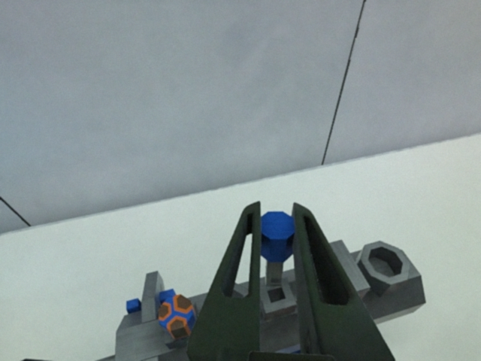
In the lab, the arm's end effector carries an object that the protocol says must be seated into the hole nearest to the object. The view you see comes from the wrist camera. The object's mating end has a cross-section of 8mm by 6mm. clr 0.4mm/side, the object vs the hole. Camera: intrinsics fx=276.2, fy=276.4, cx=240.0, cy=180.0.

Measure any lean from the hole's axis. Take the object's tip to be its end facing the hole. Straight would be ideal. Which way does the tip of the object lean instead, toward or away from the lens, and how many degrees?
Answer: Toward the lens, 10°
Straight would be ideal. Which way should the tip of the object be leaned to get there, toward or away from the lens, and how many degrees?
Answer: Away from the lens, 10°
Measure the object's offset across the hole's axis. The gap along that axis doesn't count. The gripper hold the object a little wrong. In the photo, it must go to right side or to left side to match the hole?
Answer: Right side
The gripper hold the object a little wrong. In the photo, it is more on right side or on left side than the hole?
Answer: Left side
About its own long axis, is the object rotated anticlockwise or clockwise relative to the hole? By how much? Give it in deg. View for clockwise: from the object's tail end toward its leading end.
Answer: Clockwise, 16°
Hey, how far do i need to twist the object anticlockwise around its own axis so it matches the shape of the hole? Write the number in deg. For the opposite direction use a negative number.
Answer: 16
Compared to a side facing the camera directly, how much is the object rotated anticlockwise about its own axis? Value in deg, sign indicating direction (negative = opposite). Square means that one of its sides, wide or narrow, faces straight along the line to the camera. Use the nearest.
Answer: 7
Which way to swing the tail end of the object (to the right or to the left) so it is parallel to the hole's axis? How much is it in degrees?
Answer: Right, 3°
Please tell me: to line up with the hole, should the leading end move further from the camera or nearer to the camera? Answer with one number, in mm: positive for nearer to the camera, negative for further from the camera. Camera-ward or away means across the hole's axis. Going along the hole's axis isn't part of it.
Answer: 0.4
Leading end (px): (273, 281)
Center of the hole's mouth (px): (276, 294)
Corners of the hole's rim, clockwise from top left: (266, 290), (281, 286), (286, 298), (270, 303)
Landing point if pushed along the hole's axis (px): (271, 292)
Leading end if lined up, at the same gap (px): (278, 283)
